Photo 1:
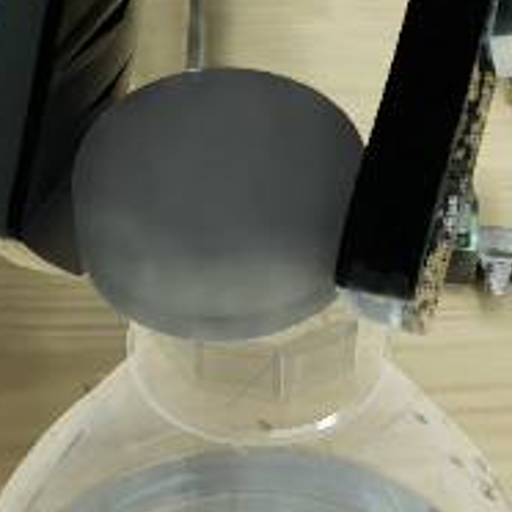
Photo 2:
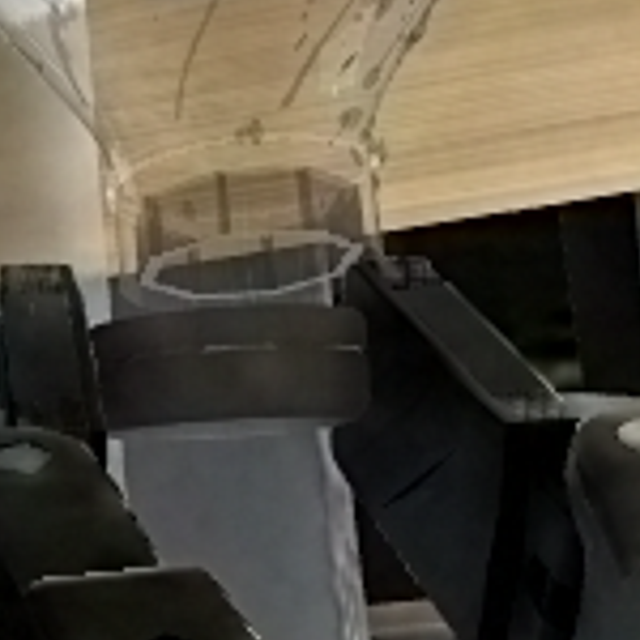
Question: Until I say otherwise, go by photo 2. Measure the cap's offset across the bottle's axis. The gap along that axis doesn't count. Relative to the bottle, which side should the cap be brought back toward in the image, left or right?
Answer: Right
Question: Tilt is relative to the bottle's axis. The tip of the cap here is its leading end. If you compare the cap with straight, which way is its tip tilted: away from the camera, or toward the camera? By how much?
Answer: Toward the camera, 8 degrees
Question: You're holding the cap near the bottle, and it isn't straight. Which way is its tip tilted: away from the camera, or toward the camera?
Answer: toward
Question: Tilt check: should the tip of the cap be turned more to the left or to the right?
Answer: left
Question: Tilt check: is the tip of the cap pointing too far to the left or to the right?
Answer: right
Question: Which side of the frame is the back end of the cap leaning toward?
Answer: Left
